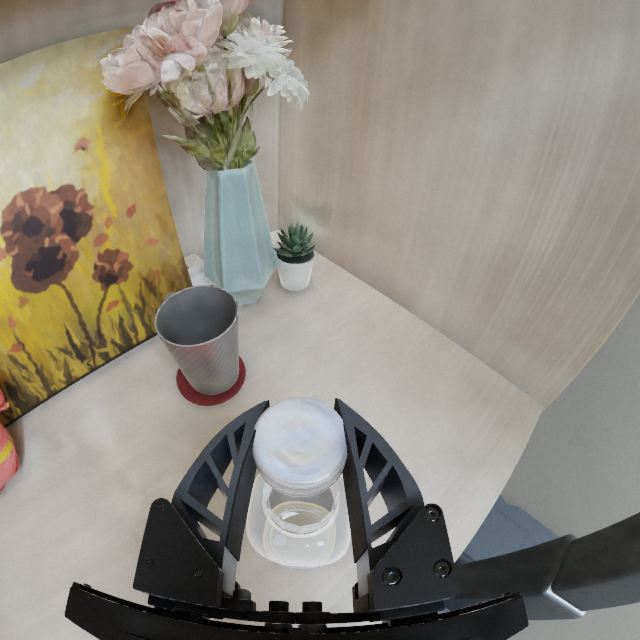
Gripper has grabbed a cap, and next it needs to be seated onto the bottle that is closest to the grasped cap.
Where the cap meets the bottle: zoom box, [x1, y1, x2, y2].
[210, 360, 410, 560]
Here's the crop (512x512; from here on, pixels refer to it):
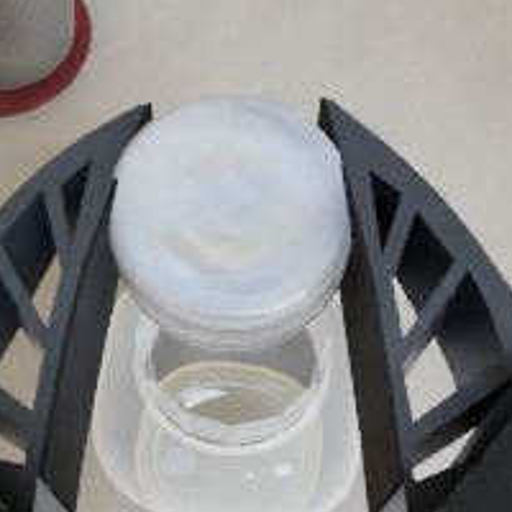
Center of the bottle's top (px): (234, 339)
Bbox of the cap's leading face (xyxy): [114, 131, 348, 351]
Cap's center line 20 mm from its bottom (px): (231, 204)
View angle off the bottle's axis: 15°
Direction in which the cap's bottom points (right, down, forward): [-0.05, 0.62, 0.78]
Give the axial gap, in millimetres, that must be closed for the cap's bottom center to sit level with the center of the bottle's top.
Unclear from nearly end-on: roughly 1 to 17 mm. A side view would settle it.
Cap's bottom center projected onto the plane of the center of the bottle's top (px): (231, 258)
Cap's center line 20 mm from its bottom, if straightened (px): (233, 191)
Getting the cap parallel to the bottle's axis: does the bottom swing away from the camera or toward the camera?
Toward
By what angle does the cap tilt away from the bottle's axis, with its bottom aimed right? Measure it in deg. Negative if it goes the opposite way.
0
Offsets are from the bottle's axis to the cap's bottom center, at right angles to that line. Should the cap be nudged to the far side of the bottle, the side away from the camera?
No
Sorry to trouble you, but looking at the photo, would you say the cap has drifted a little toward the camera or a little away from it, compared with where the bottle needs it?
away
